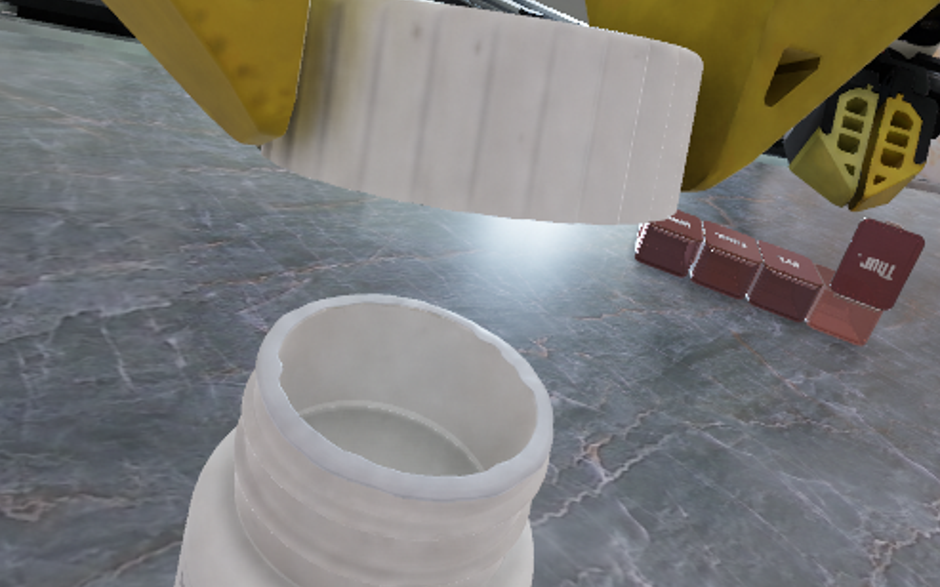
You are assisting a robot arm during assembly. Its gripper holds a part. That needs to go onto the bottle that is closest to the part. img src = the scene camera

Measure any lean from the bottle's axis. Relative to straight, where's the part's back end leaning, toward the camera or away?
It's leaning away from the camera.
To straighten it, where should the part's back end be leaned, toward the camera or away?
It should be leaned toward the camera.
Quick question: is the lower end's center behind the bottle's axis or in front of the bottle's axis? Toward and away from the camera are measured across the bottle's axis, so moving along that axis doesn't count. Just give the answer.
in front
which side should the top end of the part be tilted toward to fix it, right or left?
right
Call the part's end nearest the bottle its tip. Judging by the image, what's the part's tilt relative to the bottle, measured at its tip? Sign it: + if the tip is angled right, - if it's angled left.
9°
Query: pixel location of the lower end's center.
(466, 170)
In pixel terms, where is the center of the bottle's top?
(411, 374)
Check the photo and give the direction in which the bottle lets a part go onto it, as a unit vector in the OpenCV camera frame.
[-0.28, 0.91, 0.32]
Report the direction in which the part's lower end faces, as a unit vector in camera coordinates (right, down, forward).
[-0.15, 0.98, 0.15]
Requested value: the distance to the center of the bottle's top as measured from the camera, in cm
8.8 cm
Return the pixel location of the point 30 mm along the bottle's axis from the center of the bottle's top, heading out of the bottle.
(485, 140)
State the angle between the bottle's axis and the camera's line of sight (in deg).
55°
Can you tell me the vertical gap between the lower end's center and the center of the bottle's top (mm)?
27.1 mm
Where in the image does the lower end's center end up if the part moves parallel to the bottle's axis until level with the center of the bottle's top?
(399, 384)
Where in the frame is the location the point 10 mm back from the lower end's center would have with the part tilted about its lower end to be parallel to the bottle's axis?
(495, 78)
